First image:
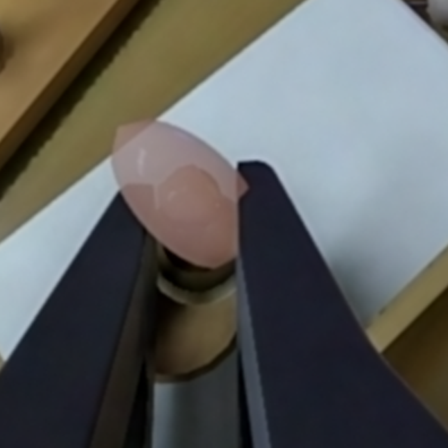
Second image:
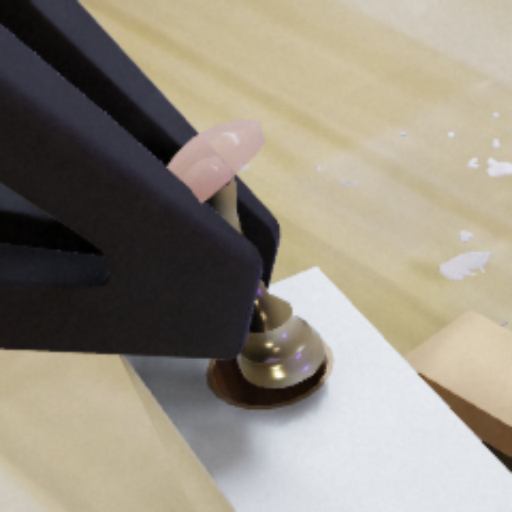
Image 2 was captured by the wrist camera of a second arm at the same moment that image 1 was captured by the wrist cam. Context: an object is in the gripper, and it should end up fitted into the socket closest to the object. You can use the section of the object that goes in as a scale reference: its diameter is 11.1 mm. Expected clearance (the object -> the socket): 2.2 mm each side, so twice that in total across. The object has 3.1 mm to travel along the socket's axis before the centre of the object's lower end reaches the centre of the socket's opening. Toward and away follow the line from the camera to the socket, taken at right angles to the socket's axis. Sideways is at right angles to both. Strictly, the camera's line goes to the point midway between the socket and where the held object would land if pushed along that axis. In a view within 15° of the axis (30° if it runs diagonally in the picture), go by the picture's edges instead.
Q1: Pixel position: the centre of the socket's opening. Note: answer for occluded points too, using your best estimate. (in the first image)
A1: (170, 292)
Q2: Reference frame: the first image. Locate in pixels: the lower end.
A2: (199, 247)
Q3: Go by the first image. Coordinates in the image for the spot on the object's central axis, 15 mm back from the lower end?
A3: (193, 217)
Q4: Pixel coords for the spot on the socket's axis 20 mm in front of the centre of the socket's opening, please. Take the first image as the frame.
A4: (159, 236)
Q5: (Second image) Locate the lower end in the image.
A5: (284, 362)
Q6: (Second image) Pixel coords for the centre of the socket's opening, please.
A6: (270, 366)
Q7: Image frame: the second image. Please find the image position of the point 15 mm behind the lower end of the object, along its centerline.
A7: (237, 249)
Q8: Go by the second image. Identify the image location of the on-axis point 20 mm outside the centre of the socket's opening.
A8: (219, 217)
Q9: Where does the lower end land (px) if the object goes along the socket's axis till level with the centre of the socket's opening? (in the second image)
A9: (291, 382)
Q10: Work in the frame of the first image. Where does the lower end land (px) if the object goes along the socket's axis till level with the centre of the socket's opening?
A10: (199, 256)
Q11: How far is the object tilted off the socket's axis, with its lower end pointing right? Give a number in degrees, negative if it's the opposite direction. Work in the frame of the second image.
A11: 4.7
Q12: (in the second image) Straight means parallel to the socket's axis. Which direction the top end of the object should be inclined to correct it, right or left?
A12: It should be inclined to the right.
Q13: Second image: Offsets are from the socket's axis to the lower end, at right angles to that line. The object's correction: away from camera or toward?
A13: Away from the camera.
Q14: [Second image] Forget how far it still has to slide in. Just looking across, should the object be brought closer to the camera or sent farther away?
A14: farther away
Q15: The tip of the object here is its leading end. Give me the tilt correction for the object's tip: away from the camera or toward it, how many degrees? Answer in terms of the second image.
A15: Away from the camera, 2.6°
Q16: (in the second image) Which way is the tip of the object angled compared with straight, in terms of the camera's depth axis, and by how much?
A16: Toward the camera, 2.6°
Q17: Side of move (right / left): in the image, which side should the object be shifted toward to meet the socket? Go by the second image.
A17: Left
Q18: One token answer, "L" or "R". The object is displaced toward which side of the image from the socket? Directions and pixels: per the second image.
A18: R
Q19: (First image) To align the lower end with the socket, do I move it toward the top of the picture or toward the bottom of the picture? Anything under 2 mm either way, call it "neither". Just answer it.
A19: down
